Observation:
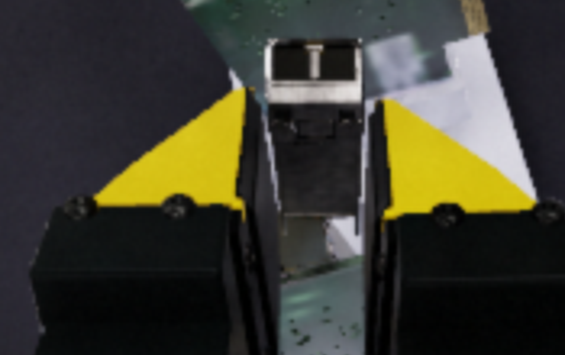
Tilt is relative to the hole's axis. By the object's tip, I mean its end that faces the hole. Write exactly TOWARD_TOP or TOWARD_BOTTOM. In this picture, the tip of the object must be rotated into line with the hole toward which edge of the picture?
TOWARD_TOP
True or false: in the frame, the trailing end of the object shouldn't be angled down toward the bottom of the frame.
False
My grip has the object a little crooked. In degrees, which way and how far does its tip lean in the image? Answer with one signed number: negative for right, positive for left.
11°
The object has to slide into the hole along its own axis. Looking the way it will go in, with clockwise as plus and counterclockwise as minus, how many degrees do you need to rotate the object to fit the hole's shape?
-12°
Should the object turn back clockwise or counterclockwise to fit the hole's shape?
counterclockwise
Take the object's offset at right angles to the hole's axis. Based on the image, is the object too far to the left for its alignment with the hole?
No
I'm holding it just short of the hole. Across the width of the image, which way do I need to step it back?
To the left.
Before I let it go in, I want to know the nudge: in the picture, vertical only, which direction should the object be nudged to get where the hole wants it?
Down
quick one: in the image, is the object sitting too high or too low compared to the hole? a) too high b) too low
a
